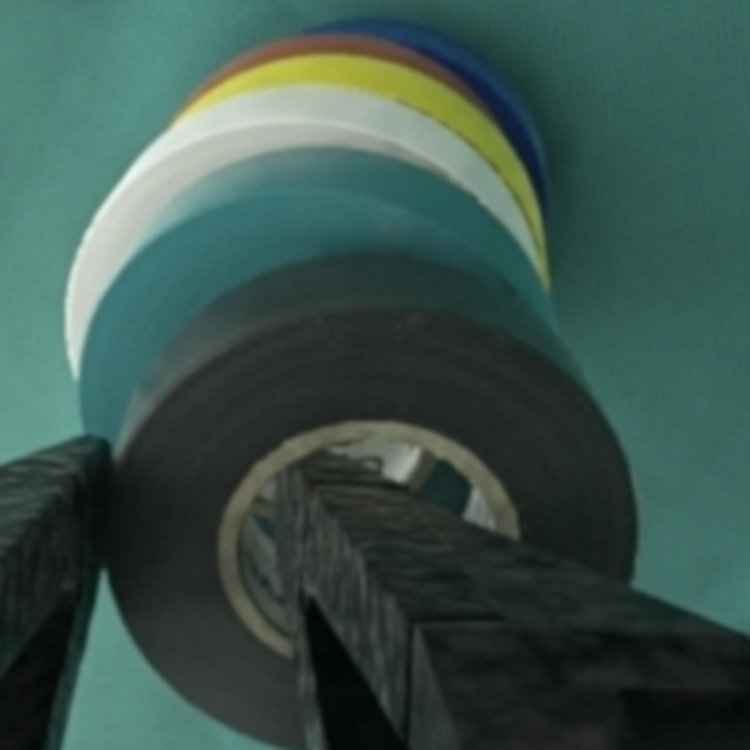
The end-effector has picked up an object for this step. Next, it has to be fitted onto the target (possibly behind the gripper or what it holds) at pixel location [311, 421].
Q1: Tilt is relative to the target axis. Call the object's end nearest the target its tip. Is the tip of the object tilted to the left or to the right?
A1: The tip is tilted to the left.
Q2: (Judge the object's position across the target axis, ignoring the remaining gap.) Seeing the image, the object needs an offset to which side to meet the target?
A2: The left
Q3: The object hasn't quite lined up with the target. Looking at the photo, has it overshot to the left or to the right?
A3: It has overshot to the right.
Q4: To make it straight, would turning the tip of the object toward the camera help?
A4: Yes
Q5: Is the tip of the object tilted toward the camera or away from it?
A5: away
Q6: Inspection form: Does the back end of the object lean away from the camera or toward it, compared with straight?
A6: The back end leans 5° toward the camera.
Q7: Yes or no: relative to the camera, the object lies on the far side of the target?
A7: Yes
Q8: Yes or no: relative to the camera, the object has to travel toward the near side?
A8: Yes
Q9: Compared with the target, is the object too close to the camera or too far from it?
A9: Too far
